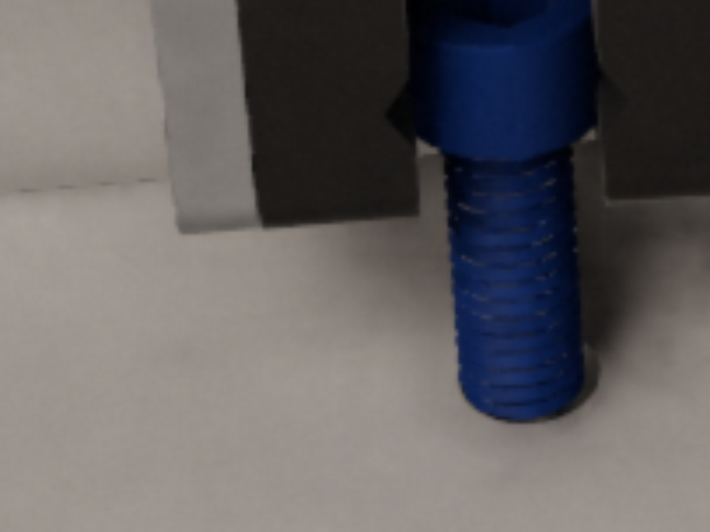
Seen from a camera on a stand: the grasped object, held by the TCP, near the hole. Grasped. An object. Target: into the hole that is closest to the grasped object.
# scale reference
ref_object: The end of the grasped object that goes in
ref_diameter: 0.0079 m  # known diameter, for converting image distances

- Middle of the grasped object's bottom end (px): [522, 383]
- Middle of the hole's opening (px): [529, 373]
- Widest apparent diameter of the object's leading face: 126 px
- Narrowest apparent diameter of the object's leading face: 70 px
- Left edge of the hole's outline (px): [459, 379]
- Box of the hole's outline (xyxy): [461, 326, 597, 421]
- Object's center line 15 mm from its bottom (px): [509, 179]
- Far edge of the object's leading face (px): [518, 348]
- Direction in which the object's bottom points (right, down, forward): [0.07, 0.85, 0.51]
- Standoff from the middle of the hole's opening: 2 mm
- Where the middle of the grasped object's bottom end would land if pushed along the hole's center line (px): [523, 400]
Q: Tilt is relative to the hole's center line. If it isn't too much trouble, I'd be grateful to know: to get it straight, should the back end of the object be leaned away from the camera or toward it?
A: Toward
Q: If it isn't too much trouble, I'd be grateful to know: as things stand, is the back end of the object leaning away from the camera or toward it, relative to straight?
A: Away
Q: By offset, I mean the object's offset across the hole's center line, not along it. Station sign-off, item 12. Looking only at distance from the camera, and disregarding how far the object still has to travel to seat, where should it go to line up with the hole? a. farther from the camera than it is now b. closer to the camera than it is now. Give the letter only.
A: a
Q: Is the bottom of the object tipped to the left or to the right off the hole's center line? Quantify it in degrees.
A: 1° left
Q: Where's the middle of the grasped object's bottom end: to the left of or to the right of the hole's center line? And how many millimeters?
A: 1 mm left
